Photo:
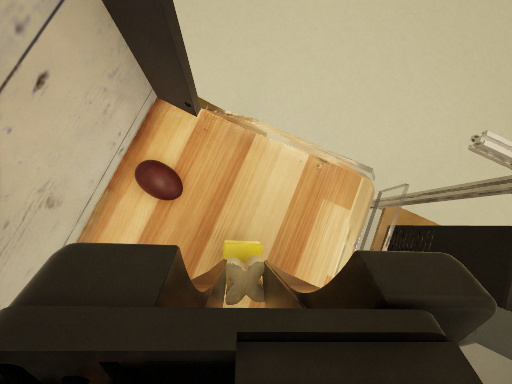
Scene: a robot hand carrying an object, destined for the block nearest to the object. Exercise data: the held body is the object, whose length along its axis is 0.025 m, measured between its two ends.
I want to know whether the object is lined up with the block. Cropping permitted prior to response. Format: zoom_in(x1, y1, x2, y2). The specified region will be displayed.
zoom_in(200, 220, 320, 340)
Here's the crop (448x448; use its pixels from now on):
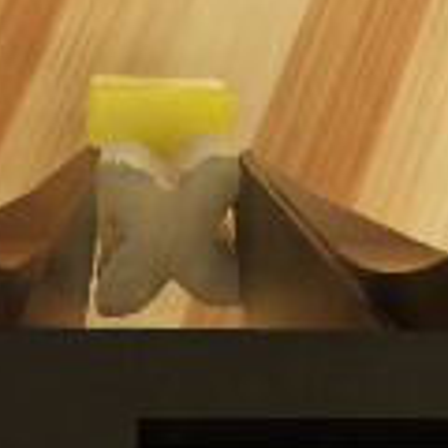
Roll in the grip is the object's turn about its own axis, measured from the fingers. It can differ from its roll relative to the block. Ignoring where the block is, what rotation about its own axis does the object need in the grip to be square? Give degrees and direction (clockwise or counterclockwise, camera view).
5° clockwise
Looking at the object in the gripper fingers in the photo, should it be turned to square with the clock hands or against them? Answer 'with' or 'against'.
with
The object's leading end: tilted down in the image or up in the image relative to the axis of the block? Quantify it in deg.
up, 1°
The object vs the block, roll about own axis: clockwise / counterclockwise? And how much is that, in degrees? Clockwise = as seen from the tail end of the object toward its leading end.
counterclockwise, 5°
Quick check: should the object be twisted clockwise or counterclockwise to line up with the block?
clockwise
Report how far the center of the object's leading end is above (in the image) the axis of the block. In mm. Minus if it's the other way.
-5.9
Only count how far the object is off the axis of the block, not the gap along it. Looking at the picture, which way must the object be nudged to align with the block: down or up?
Up
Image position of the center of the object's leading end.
(164, 200)
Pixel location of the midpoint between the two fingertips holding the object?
(161, 166)
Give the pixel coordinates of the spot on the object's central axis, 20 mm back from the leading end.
(168, 226)
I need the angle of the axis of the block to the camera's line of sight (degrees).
9°
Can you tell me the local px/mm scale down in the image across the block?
5.4
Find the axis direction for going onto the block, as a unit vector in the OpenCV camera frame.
[-0.10, 0.14, 0.99]
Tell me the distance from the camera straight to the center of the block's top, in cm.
17.7 cm
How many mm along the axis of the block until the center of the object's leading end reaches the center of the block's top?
Hard to tell when looking along the axis: roughly 0 to 12 mm. A look from the side would help.
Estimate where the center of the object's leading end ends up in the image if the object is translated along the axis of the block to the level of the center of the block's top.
(163, 196)
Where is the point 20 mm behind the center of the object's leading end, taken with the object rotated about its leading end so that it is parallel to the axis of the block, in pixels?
(170, 224)
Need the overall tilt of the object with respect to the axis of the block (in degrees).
1°
